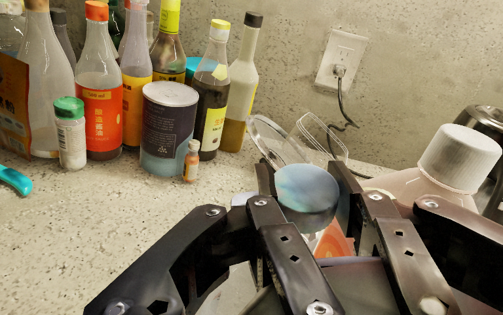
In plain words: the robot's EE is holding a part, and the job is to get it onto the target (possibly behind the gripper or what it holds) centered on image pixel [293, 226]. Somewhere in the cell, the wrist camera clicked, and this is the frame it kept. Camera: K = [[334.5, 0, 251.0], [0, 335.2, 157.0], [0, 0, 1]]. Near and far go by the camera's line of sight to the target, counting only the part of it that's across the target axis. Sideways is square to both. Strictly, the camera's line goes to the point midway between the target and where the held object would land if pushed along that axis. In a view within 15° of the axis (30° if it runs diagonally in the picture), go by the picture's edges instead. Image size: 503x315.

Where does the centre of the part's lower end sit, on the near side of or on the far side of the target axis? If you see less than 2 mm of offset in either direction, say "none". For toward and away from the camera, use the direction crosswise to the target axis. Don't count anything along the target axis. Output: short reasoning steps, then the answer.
Bottom at (301, 206), target at (293, 226)
Gap along the axis ≈ 13.4 mm
Pushed straight on, it lands at (293, 226)
Its miss has a component of 0.4 px to the far side
Scale that way ≈ 1.31 px/mm
Offset = 0.4 / 1.31 = 0.3 mm
=> none
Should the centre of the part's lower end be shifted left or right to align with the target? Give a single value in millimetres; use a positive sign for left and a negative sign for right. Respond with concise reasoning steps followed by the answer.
Bottom at (301, 206), target at (293, 226)
Gap along the axis ≈ 13.4 mm
Pushed straight on, it lands at (293, 226)
Its miss has a component of 0.7 px left
Scale that way ≈ 2.02 px/mm
Offset = 0.7 / 2.02 = 0.3 mm
=> -0.3
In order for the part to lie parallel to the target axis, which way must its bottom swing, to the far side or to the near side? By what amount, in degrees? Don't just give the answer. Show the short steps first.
Bottom at (301, 206)
10 mm back along its center line: (303, 192)
If it were straight, that would be at (307, 190)
The difference has a component of 2.7 px to the near side
At about 1.22 px/mm, that's 2.7 / 1.22 = 2.2 mm
Its top leans asin(2.2 / 10) = 13° that way, so its bottom points to the far side
=> near side, 13°
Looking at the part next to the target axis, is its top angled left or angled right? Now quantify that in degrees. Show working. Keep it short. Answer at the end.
Bottom at (301, 206)
10 mm back along its center line: (303, 192)
If it were straight, that would be at (307, 190)
The difference has a component of 2.9 px left
At about 2.19 px/mm, that's 2.9 / 2.19 = 1.3 mm
Its top leans asin(1.3 / 10) = 7° that way, so its bottom points right
=> left, 7°
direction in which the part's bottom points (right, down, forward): [-0.01, 0.74, 0.67]
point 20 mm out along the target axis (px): (305, 196)
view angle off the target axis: 49°
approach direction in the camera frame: [-0.21, 0.82, 0.53]
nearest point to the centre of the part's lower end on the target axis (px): (301, 207)
